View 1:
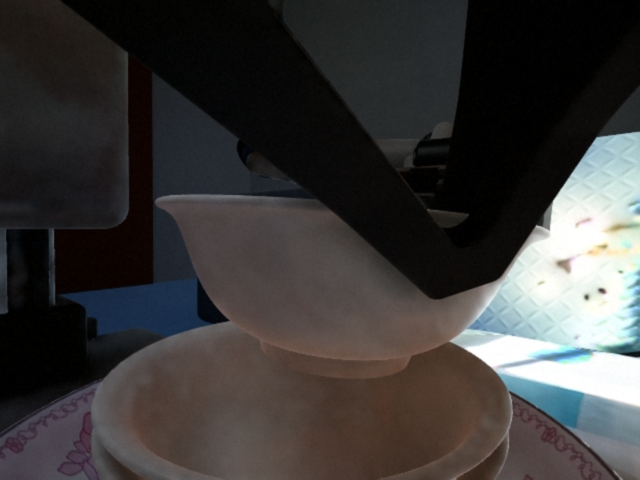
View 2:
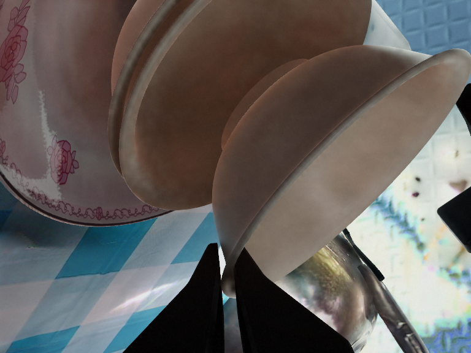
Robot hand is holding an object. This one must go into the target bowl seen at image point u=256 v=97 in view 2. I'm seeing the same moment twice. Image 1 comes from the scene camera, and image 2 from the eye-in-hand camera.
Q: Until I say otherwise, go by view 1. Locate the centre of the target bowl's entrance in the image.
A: (308, 362)
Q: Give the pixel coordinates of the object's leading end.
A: (334, 349)
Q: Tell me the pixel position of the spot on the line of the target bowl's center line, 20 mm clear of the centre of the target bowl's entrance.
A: (308, 299)
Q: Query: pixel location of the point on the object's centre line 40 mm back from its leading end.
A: (344, 229)
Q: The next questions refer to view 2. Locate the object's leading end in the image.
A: (269, 110)
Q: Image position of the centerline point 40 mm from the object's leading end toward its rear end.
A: (343, 181)
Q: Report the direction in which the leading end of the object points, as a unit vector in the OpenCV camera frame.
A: [-0.63, -0.68, 0.37]
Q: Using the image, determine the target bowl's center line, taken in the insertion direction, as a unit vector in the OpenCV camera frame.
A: [-0.63, -0.64, 0.44]
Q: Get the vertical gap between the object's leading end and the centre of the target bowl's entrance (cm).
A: 0.21 cm
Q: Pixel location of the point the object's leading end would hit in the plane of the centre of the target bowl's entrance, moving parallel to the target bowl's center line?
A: (266, 107)
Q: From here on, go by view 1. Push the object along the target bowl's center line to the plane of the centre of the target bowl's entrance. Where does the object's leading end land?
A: (334, 355)
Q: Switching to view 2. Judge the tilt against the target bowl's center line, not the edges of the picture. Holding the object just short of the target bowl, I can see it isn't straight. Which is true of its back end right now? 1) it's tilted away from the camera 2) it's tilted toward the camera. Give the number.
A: 1
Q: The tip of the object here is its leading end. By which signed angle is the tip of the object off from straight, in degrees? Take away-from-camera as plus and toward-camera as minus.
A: -4°
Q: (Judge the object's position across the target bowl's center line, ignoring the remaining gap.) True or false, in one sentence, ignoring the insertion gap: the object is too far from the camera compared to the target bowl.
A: True, it is too far from the camera.
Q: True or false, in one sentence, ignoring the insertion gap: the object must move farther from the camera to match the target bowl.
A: False, it must not move farther from the camera.
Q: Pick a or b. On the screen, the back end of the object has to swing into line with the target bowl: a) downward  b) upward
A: b
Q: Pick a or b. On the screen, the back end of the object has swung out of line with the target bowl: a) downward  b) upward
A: a
